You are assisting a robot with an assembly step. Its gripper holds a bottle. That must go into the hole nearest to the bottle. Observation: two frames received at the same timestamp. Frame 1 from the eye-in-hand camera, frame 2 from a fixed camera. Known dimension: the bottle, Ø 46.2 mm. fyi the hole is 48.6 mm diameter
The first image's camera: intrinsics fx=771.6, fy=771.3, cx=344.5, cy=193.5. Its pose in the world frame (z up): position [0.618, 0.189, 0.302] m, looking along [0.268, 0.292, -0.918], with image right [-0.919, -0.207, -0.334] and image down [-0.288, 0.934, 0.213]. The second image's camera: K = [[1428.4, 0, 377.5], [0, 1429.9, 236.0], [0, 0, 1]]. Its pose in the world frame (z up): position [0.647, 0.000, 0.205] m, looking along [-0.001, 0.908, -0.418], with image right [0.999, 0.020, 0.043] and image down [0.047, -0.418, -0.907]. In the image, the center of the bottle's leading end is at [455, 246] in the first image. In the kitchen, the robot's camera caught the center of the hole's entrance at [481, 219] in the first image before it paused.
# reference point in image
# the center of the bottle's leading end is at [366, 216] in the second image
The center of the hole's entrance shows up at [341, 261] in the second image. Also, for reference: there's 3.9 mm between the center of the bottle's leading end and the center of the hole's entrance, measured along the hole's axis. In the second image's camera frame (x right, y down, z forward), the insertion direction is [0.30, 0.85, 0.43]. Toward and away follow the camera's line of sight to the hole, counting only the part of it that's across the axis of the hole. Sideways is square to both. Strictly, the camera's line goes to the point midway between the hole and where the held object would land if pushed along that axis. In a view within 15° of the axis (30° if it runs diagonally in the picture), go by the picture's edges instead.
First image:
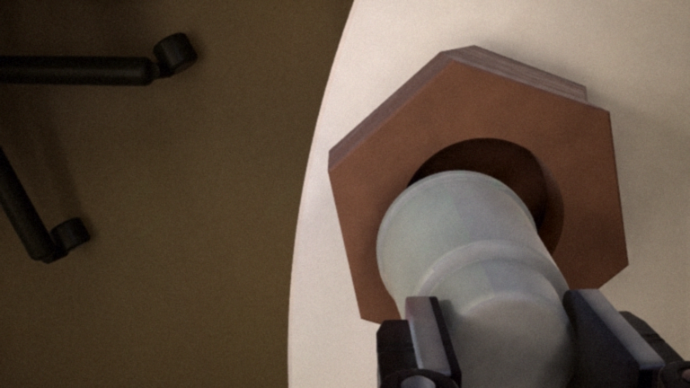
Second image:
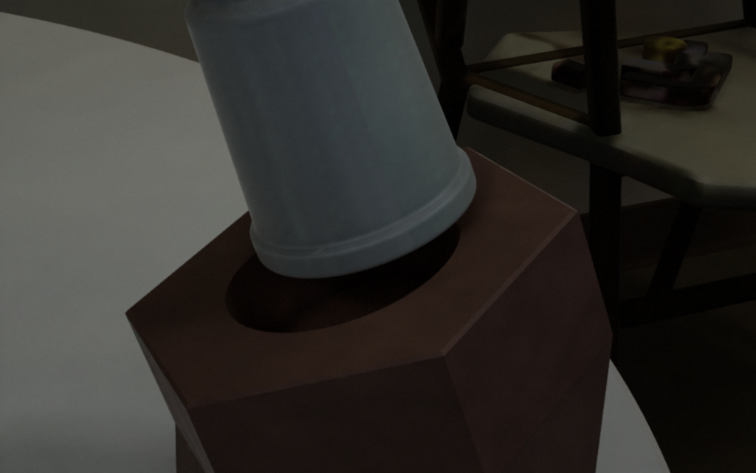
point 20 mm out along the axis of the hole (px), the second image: [308, 173]
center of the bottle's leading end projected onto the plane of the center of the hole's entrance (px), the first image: [453, 242]
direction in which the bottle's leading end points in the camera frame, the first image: [-0.02, -0.26, 0.97]
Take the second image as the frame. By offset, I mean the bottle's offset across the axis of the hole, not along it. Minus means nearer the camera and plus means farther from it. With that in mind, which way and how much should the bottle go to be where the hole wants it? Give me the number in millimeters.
-7.4 mm
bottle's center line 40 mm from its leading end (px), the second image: [300, 35]
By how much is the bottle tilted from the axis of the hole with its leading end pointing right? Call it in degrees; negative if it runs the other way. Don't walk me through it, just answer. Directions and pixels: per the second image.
0
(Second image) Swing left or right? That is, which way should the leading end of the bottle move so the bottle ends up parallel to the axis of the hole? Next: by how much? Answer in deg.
0°
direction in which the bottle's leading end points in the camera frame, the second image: [0.31, 0.85, 0.43]
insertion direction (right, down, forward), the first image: [-0.01, -0.26, 0.97]
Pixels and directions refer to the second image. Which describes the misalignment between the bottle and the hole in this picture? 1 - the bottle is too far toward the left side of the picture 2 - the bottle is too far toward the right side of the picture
2
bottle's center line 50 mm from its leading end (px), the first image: [489, 317]
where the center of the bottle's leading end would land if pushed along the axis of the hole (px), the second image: [372, 233]
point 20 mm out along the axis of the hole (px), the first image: [494, 240]
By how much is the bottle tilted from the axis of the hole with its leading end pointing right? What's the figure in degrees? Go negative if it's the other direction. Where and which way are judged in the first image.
0
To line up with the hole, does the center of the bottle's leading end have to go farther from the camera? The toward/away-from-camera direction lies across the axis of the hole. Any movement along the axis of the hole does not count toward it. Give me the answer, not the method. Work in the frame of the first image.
no
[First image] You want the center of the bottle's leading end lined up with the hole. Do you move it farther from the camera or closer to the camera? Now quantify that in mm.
closer, 2.5 mm
